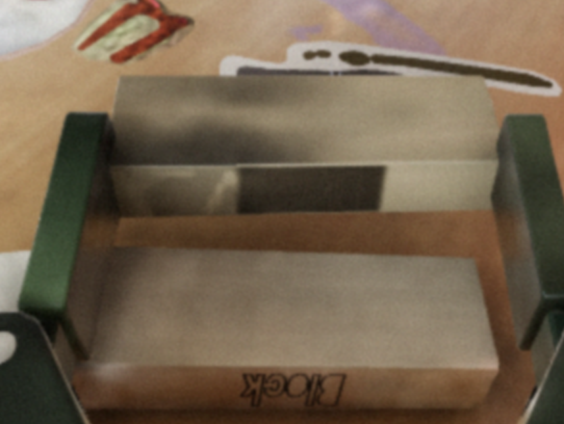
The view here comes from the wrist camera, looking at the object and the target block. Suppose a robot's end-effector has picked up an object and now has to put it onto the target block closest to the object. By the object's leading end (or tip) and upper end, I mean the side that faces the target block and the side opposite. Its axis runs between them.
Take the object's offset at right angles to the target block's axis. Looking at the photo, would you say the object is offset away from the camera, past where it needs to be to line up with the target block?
Yes
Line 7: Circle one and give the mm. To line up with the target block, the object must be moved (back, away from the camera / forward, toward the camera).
Forward, toward the camera, 28.3 mm
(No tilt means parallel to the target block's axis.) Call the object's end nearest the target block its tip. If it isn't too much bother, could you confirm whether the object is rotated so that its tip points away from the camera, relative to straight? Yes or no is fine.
Yes
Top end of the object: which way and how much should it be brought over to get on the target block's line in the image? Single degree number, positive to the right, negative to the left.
4.6°
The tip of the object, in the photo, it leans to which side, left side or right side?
right
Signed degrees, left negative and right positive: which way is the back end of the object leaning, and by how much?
-4.6°
